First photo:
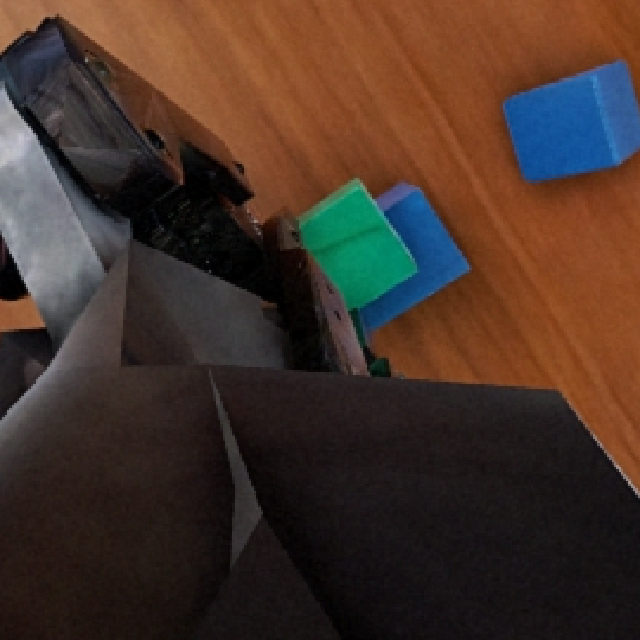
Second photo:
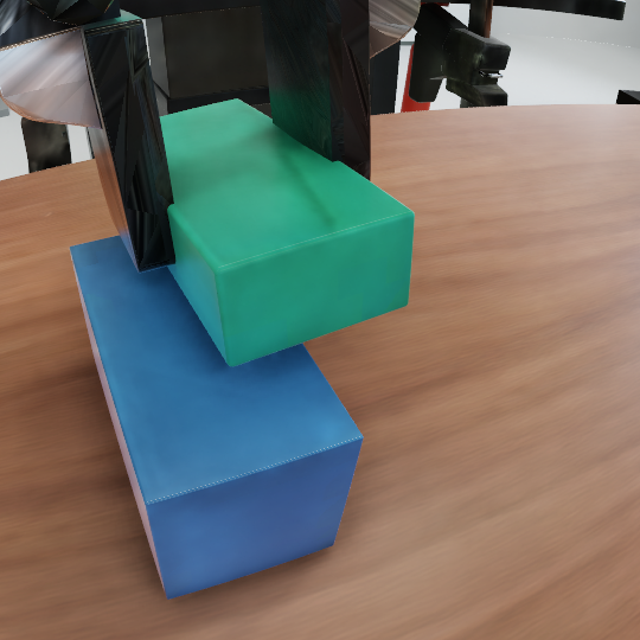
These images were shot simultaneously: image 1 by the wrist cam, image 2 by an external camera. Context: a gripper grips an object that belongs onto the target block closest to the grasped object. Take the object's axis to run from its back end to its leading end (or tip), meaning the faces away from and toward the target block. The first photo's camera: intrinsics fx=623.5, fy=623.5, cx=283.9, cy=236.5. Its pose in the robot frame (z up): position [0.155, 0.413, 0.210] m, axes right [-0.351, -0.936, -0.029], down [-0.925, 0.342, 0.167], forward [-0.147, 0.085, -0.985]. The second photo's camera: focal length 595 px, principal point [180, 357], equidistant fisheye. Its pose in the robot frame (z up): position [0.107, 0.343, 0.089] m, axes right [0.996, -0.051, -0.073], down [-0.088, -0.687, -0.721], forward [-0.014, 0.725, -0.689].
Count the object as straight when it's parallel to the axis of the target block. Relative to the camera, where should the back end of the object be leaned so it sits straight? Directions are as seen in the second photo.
Toward the camera

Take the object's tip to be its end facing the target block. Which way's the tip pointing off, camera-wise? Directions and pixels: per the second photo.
Toward the camera.

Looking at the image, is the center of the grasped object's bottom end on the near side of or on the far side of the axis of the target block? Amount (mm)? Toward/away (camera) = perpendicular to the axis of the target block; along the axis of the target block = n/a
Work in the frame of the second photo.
far side, 16.5 mm

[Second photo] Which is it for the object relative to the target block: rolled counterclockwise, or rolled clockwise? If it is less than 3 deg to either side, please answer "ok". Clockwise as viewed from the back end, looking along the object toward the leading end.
ok

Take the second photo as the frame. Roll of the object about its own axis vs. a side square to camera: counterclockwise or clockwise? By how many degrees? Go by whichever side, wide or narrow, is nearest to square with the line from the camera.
counterclockwise, 19 deg

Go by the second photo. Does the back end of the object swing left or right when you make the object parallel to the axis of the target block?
right
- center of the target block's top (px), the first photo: [359, 284]
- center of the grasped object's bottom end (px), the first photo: [297, 274]
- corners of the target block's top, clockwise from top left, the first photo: [248, 298], [419, 186], [473, 269], [303, 376]
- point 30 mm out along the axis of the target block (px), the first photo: [370, 313]
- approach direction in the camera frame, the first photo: [0.03, -0.17, 0.99]
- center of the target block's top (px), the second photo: [188, 321]
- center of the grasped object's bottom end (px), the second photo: [239, 238]
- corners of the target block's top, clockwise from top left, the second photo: [67, 245], [214, 212], [368, 437], [143, 507]
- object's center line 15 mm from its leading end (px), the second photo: [229, 157]
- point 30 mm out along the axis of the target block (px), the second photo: [172, 138]
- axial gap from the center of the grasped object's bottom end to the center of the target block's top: 4.2 mm
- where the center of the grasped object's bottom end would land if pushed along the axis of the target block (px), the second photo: [240, 258]
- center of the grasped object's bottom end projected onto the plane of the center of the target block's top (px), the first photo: [297, 271]

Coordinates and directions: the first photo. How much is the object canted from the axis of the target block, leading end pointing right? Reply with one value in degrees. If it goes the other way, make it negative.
1
